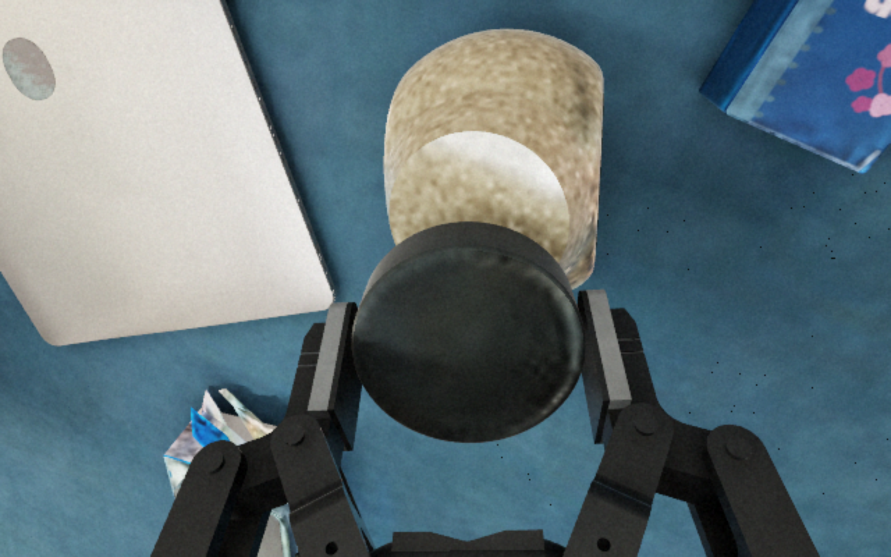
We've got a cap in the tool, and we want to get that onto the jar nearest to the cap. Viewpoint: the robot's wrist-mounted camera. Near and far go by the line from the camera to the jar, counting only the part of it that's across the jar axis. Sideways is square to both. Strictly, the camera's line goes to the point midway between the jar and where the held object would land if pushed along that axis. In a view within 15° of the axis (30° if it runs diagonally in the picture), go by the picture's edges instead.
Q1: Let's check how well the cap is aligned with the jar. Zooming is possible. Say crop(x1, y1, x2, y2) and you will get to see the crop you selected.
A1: crop(190, 40, 670, 520)
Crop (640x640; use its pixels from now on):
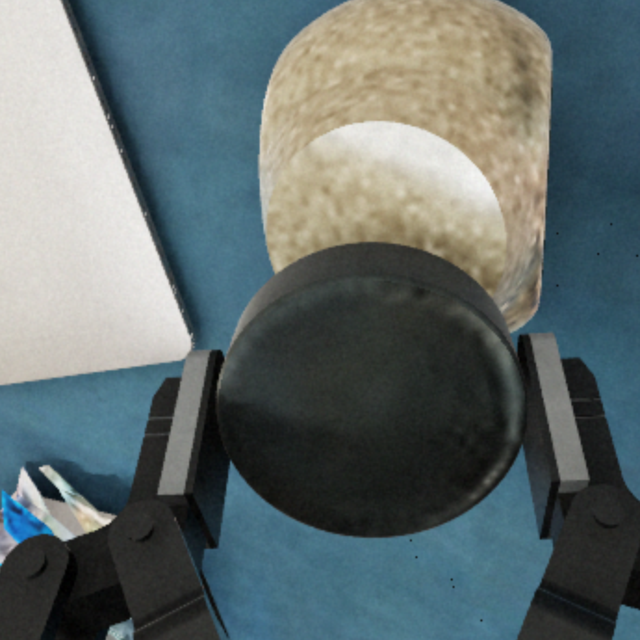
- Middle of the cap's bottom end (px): (371, 374)
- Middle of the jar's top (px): (381, 244)
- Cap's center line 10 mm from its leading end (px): (370, 398)
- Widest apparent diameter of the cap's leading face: 285 px
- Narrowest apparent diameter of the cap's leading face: 244 px
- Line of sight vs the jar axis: 24 deg
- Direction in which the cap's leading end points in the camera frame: [0.05, -0.45, 0.89]
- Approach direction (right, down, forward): [0.24, -0.44, 0.86]
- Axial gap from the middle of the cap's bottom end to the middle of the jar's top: 8 mm
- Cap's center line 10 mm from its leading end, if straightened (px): (362, 397)
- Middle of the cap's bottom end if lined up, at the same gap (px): (374, 257)
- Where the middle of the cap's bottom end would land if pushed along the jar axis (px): (377, 358)
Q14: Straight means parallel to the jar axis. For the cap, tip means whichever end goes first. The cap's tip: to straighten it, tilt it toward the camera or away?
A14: Toward, by 4°.
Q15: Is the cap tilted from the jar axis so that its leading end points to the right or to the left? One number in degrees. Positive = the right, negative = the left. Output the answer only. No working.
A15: -10
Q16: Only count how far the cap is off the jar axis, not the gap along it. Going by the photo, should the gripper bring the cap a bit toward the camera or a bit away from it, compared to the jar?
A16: A bit toward the camera, 27 mm.
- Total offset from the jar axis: 29 mm
